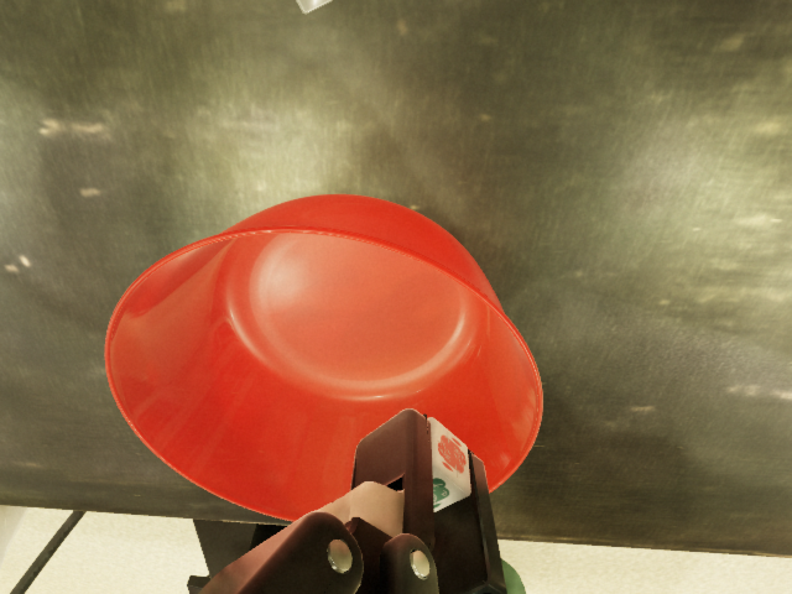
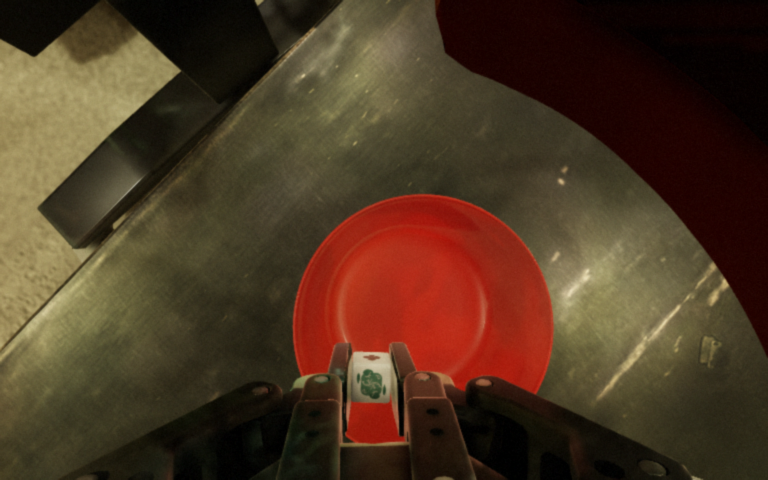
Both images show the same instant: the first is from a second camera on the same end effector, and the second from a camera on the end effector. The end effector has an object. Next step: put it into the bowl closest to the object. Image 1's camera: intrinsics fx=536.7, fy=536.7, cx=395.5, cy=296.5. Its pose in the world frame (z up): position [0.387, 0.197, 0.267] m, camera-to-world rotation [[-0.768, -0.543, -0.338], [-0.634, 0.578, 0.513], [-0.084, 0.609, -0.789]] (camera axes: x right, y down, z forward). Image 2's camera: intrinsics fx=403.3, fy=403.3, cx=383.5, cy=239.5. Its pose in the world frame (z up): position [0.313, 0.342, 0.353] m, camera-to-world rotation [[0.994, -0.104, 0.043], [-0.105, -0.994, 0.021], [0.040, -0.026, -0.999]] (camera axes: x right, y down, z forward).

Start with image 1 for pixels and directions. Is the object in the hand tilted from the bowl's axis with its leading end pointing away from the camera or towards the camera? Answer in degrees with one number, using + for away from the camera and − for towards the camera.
3
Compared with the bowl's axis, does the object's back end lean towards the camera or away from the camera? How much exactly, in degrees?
Towards, 3°
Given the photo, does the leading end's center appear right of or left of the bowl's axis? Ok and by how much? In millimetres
Right, 30.1 mm
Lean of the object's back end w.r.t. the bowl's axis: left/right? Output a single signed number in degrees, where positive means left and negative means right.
-2
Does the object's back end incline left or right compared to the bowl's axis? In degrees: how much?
Right, 2°
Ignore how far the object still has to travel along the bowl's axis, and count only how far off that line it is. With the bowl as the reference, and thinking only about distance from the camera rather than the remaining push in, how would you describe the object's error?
Further from the camera than the target
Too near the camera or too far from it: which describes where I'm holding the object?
Too far from it.
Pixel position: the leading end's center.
(427, 442)
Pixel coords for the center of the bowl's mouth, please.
(321, 414)
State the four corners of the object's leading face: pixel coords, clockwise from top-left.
(386, 439), (432, 413), (469, 445), (424, 468)
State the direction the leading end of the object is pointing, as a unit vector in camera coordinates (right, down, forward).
[0.04, -0.57, 0.82]
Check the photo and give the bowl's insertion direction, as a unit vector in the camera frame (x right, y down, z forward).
[0.08, -0.61, 0.79]
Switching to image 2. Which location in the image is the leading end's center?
(370, 369)
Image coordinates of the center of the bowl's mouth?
(424, 326)
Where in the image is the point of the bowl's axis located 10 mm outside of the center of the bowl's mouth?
(427, 331)
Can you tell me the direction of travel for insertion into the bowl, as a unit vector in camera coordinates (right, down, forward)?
[-0.04, 0.03, 1.00]
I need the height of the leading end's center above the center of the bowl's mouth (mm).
3.4 mm
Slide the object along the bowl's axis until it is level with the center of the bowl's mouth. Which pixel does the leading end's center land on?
(370, 367)
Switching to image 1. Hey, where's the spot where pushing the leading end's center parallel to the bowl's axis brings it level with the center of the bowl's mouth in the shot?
(428, 432)
